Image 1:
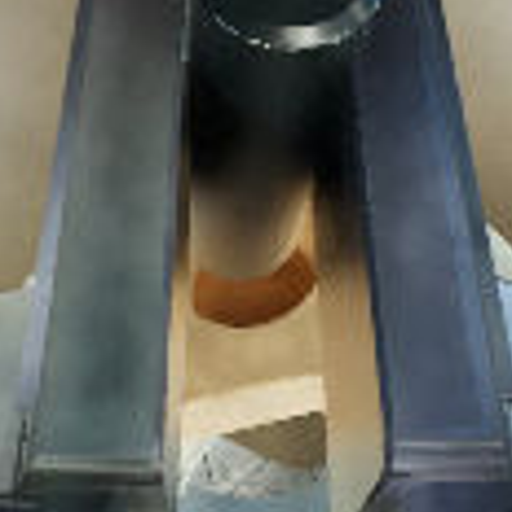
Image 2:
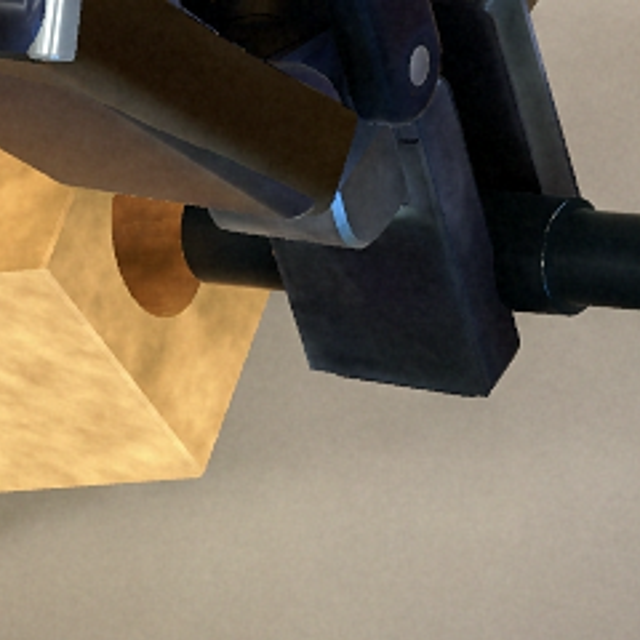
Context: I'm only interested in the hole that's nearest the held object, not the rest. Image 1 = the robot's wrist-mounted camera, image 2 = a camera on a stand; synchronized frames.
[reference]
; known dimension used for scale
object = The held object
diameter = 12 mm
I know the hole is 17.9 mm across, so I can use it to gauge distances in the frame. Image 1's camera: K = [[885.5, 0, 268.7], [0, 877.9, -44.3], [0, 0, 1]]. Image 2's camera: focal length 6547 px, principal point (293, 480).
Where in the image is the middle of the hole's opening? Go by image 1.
(243, 238)
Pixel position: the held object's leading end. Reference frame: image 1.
(239, 222)
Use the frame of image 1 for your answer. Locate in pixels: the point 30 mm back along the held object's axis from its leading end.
(266, 79)
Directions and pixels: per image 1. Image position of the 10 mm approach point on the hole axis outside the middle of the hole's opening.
(238, 213)
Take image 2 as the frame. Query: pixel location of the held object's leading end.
(212, 227)
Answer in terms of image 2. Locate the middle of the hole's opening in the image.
(159, 232)
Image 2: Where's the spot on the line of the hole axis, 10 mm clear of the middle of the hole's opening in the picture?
(239, 224)
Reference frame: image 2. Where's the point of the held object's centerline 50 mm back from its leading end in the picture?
(622, 260)
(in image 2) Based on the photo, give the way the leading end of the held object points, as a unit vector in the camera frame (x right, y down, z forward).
[-0.82, -0.09, 0.56]
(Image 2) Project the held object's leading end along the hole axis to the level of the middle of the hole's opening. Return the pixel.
(159, 232)
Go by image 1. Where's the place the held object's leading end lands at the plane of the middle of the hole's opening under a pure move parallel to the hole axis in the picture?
(243, 238)
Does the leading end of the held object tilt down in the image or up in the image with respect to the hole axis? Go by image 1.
Down
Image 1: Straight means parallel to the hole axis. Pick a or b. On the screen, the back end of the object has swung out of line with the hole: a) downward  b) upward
b
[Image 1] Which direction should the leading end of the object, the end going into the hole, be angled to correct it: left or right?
right
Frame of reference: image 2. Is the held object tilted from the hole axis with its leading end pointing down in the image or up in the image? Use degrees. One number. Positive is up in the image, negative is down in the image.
8
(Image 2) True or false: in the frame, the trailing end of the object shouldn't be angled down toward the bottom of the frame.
True
